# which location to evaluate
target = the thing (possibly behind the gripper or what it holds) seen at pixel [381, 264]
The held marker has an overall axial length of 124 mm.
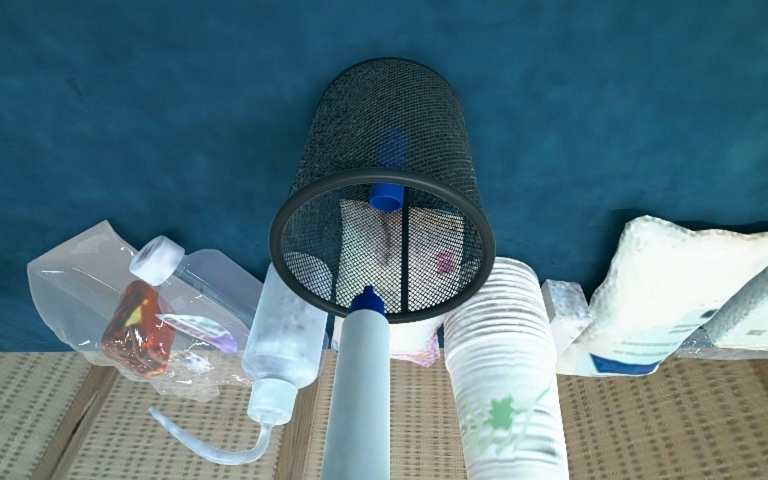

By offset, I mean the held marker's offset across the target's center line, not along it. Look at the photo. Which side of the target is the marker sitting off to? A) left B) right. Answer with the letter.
A
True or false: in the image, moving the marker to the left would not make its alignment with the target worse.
False
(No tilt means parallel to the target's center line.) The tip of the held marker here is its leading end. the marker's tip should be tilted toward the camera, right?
yes
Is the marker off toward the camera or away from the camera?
away from the camera
